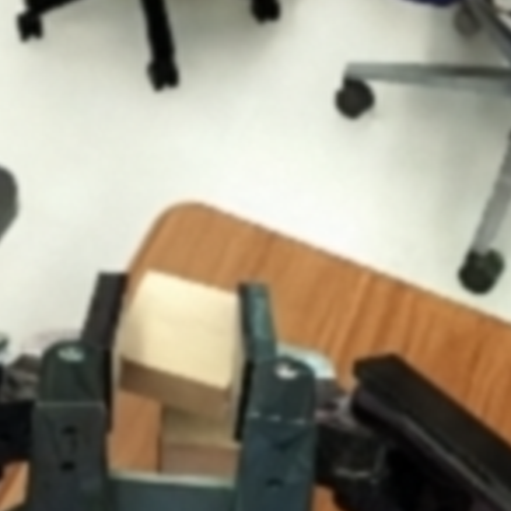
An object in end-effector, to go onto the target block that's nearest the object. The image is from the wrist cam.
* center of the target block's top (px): [218, 392]
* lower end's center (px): [181, 360]
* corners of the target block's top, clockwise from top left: [167, 337], [274, 345], [273, 449], [158, 441]
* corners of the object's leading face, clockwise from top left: [145, 304], [252, 334], [221, 422], [106, 387]
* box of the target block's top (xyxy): [158, 337, 274, 449]
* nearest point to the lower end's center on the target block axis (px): [222, 376]
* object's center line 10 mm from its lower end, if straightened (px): [183, 342]
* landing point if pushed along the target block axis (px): [180, 376]
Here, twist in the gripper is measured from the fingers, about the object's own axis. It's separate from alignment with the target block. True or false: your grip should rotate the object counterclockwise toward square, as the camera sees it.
True
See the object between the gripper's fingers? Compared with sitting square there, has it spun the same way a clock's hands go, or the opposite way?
It has spun the same way as a clock's hands, by 14.5°.
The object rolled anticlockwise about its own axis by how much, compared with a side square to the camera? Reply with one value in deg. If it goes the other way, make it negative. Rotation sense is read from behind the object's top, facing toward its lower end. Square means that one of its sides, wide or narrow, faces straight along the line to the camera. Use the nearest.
-13.1
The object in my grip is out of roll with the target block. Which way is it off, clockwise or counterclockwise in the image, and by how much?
Clockwise, by 14.3°.
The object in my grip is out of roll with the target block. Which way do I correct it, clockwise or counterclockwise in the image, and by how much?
Counterclockwise, by 14.3°.
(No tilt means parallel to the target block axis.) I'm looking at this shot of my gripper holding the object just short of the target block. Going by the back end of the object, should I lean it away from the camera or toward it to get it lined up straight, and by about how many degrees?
Toward the camera, 9.7°
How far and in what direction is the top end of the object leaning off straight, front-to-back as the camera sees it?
9.7° away from the camera
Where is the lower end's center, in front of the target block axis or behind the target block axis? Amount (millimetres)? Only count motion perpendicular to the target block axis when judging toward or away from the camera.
2.8 mm behind
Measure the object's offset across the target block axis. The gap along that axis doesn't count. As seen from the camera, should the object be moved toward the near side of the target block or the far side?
near
